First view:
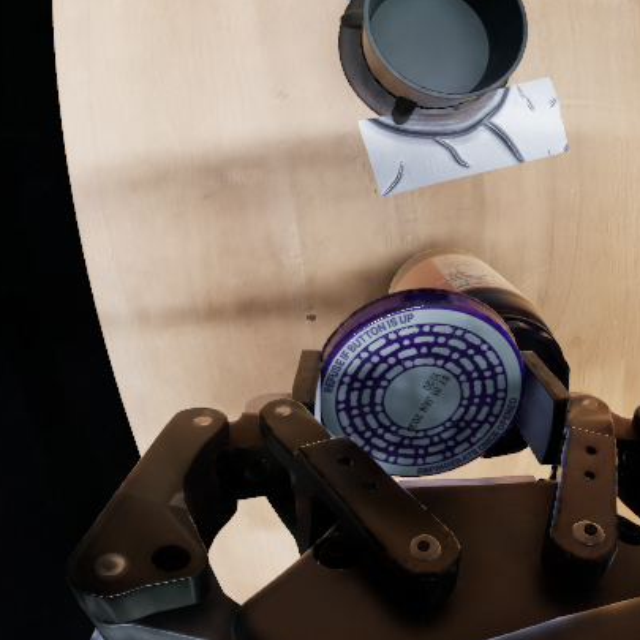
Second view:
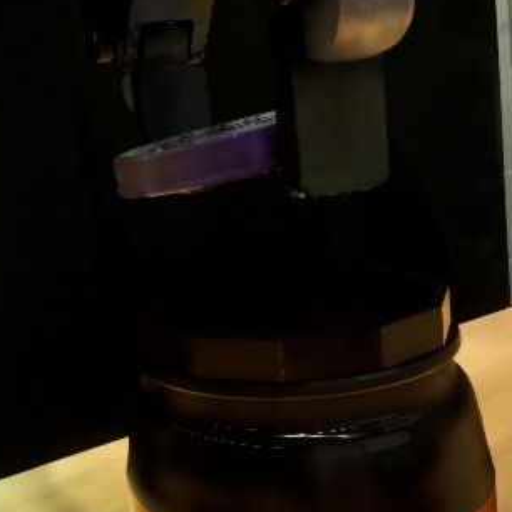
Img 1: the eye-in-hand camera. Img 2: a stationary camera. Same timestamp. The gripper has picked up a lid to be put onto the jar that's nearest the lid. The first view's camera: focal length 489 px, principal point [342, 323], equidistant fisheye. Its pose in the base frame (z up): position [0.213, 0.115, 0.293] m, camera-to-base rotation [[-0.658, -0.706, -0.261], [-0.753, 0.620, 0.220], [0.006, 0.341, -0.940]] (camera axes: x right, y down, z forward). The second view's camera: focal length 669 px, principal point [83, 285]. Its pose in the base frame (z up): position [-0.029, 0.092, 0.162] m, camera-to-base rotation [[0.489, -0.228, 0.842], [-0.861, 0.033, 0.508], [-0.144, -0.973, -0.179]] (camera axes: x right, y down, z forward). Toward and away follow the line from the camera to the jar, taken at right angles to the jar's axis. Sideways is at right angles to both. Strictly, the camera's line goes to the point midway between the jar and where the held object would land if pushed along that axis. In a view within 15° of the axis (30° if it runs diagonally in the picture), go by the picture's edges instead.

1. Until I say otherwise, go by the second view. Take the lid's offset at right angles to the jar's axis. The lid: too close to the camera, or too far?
Too far

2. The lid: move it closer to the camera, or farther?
Closer

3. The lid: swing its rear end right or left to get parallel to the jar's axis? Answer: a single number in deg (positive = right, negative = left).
5.9

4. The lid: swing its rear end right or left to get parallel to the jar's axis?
Right

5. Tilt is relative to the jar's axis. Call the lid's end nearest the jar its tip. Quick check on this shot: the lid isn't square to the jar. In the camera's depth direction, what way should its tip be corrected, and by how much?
Toward the camera, 3.7°

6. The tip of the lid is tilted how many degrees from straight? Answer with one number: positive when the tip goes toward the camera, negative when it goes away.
-3.7°
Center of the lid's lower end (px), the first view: [419, 384]
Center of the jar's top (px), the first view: [503, 397]
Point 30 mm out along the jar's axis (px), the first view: [528, 438]
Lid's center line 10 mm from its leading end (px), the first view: [423, 402]
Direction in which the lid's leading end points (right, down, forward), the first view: [0.00, -0.45, 0.89]
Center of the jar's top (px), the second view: [281, 296]
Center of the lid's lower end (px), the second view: [244, 163]
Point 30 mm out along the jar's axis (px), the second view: [266, 145]
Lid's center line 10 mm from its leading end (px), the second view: [236, 124]
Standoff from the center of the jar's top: 25.8 mm
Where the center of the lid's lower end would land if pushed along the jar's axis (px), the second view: [254, 261]
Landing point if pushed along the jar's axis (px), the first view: [408, 352]
